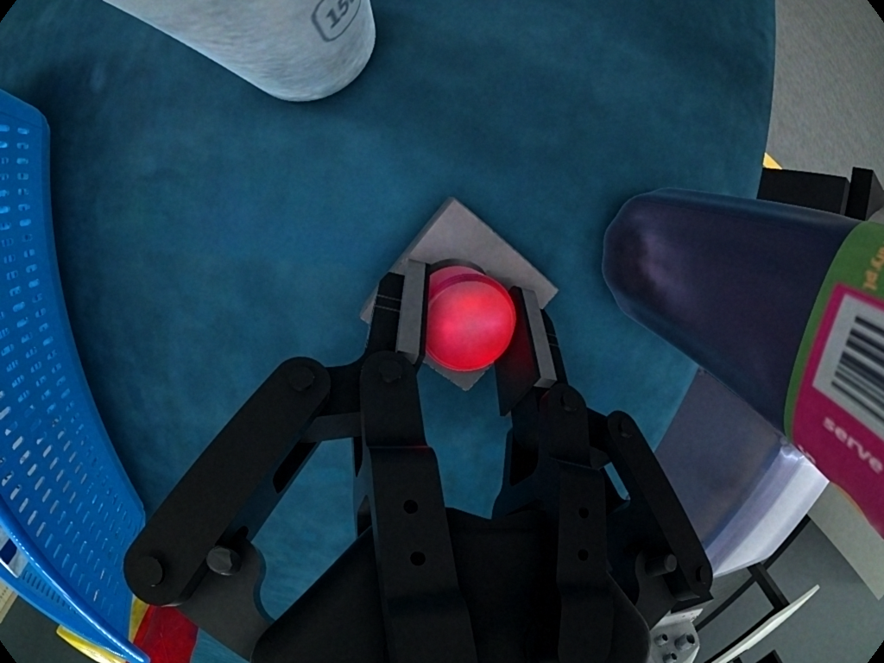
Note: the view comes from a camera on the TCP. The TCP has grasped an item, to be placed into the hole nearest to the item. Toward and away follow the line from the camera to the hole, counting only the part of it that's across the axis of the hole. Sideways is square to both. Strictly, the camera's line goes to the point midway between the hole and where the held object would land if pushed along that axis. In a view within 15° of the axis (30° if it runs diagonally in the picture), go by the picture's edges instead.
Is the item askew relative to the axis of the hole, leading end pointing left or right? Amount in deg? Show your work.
Leading end at [456, 309]
10 mm back along its center line: [462, 317]
If it were straight, that would be at [459, 319]
The difference has a component of 3.6 px right
At about 3.18 px/mm, that's 3.6 / 3.18 = 1.1 mm
Its tail end leans asin(1.1 / 10) = 6° that way, so its leading end points left
Final answer: left, 6°
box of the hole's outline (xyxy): [409, 258, 496, 341]
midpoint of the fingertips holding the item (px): [463, 308]
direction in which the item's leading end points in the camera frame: [-0.17, -0.29, 0.94]
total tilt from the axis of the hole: 7°
